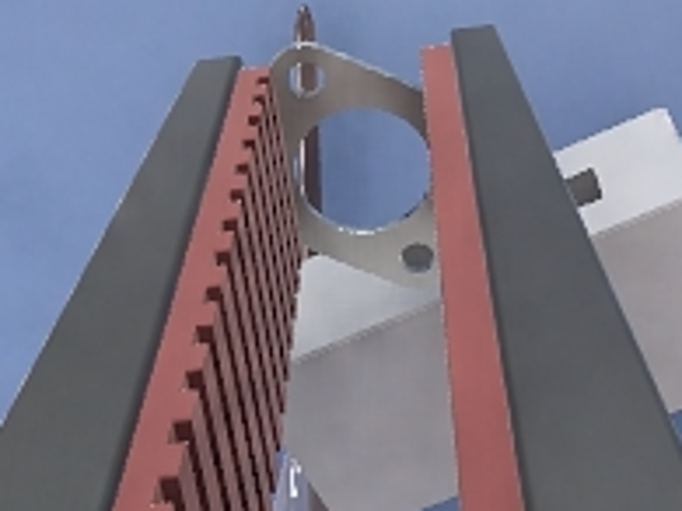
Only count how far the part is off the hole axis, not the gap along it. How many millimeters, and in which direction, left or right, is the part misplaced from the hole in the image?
8.4 mm, left
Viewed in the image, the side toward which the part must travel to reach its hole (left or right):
Right
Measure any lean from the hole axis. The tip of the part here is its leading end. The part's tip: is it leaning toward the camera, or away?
toward
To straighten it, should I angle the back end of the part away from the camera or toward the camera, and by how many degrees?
Toward the camera, 3 degrees
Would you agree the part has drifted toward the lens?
Yes
